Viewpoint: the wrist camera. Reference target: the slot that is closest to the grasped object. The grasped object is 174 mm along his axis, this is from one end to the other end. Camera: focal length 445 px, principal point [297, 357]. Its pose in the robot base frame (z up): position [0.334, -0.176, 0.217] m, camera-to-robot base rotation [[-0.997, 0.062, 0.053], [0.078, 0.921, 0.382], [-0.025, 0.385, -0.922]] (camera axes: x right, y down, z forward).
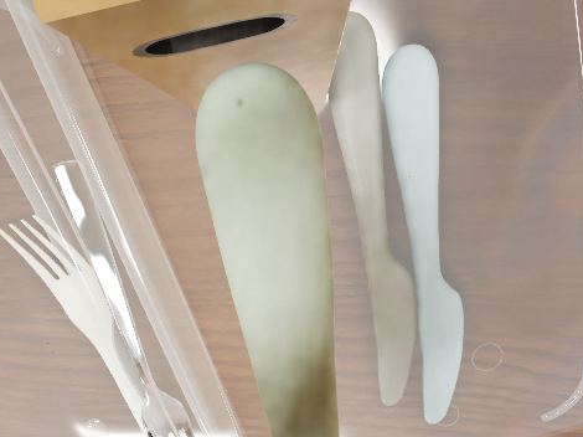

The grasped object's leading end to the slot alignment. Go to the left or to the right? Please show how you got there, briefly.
Leading end at [245, 65], slot at [214, 36]
Gap along the axis ≈ 4.1 mm
Pushed straight in, it lands at [239, 37]
Its miss has a component of 24.5 px to the right
Scale that way ≈ 6.04 px/mm
Offset = 24.5 / 6.04 = 4.1 mm
Answer: left
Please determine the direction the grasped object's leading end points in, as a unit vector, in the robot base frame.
[0.09, -0.98, -0.19]
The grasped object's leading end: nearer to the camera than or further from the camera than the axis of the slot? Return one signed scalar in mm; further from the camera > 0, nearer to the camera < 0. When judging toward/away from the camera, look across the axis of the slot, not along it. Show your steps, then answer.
Leading end at [245, 65], slot at [214, 36]
Gap along the axis ≈ 4.1 mm
Pushed straight in, it lands at [239, 37]
Its miss has a component of 5.9 px further from the camera
Scale that way ≈ 1.86 px/mm
Offset = 5.9 / 1.86 = 3.2 mm
Answer: 3.2
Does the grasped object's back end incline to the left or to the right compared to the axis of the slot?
left
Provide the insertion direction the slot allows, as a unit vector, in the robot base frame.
[0.10, -0.99, 0.00]
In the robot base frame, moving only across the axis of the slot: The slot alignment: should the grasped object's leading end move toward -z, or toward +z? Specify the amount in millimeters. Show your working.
Move to the right ≈ -4.1 mm, along [-0.99, -0.10, -0.11]
Move further from the camera ≈ -3.2 mm, along [0.11, 0.01, -0.99]
z: -4.1 × -0.11 + -3.2 × -0.99 = 3.6 mm
Answer: 3.6 mm +z
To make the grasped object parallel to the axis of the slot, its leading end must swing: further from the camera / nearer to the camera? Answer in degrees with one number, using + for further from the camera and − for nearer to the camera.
-11
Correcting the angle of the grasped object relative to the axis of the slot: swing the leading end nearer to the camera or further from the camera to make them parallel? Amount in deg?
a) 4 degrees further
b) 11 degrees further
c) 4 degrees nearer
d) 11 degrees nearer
d
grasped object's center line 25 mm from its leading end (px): [270, 215]
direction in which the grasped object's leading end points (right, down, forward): [-0.16, -0.97, -0.19]
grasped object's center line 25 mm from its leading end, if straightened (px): [273, 215]
